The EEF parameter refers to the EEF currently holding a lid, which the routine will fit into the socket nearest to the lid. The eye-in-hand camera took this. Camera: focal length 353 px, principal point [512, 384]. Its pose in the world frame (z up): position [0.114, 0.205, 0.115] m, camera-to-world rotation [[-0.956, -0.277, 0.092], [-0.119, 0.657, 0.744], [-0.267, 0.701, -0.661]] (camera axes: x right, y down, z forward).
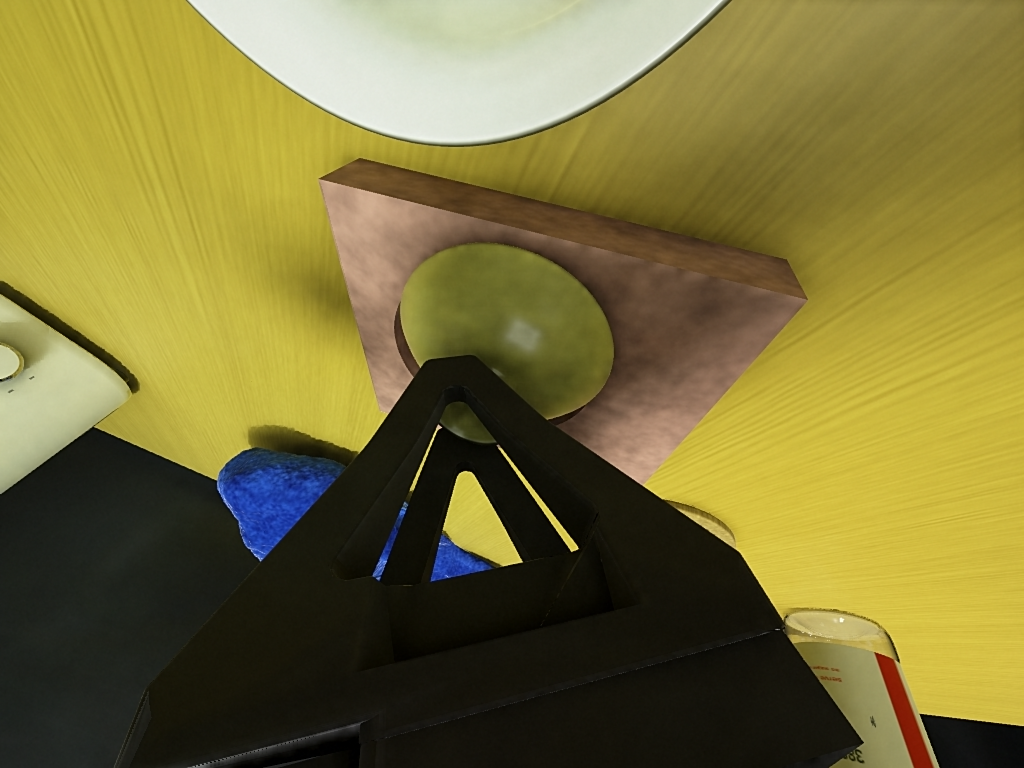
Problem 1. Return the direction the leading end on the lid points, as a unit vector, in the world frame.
[0.00, -0.01, -1.00]
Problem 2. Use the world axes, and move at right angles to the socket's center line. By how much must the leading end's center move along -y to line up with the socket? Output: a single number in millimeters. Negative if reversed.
-12.0
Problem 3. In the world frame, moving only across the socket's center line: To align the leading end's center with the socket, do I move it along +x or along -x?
+x
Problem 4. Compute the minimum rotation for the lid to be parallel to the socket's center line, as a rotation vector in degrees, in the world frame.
[1, 0, 0]
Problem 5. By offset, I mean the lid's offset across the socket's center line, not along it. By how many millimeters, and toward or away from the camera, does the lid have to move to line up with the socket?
12.5 mm away from the camera.
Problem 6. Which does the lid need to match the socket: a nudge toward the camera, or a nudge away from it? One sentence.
It needs a nudge away from the camera.
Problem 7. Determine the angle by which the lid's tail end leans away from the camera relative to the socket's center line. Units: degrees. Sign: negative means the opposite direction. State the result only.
0.9
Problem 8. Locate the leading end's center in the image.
[502, 346]
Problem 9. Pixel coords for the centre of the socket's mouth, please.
[491, 365]
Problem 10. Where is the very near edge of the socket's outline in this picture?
[528, 282]
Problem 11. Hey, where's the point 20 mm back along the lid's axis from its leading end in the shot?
[484, 386]
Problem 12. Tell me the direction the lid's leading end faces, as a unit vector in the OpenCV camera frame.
[0.27, -0.71, 0.65]
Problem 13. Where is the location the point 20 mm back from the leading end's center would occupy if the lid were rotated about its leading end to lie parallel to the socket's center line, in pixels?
[484, 386]
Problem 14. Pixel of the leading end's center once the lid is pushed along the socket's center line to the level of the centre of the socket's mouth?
[503, 344]
